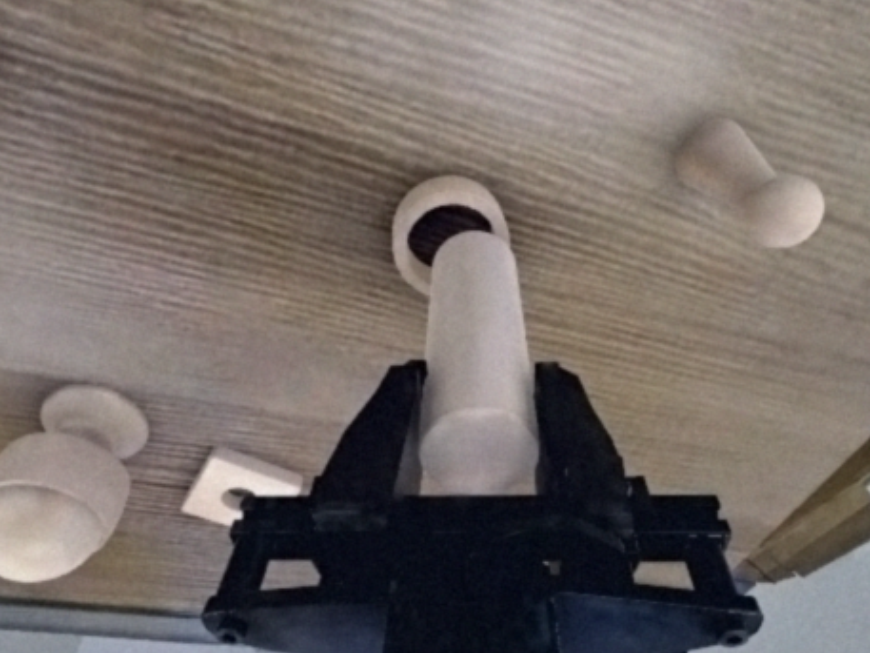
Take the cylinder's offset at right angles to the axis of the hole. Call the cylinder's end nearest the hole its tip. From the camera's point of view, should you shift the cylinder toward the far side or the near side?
The near side
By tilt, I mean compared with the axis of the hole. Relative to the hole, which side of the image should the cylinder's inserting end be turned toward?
Left
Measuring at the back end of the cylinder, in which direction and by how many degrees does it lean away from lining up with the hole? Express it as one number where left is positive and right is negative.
+6°
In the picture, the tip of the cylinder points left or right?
right
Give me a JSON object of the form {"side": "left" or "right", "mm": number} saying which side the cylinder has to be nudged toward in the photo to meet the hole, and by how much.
{"side": "left", "mm": 6.2}
